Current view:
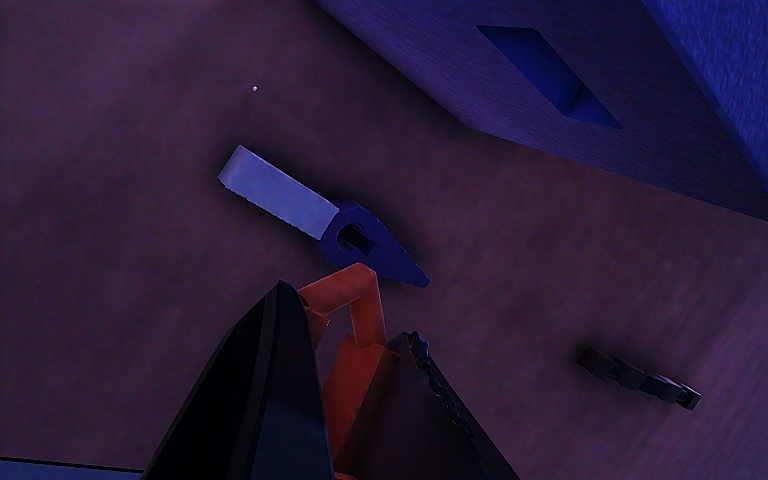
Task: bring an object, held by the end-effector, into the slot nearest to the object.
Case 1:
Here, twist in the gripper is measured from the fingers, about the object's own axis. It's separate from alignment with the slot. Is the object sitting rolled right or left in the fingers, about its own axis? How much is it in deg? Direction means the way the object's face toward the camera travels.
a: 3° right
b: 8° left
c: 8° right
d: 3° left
c
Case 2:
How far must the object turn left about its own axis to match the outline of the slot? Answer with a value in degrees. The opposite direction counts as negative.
6
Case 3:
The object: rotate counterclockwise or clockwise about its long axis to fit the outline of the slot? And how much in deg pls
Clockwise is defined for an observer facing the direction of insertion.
Counterclockwise, 6°
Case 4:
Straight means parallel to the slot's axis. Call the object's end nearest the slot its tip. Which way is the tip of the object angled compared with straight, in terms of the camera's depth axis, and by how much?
Away from the camera, 18°
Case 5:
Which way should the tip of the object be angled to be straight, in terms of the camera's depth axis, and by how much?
Toward the camera, 18°
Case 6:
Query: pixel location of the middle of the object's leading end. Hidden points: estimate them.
(366, 266)
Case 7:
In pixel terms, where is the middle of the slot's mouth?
(551, 79)
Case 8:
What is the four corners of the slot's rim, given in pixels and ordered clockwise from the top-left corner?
(474, 24), (535, 28), (625, 130), (564, 116)
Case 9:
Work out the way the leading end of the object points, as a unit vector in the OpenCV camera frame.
[0.39, -0.89, 0.24]
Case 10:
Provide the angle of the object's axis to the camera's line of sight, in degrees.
80°
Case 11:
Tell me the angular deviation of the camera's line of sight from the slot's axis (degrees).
71°
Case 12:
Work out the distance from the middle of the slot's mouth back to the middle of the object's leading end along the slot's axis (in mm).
34 mm
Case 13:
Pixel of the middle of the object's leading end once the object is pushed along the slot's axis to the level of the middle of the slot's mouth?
(499, 47)
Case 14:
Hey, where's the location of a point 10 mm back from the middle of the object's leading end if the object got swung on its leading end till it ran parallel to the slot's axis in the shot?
(328, 327)
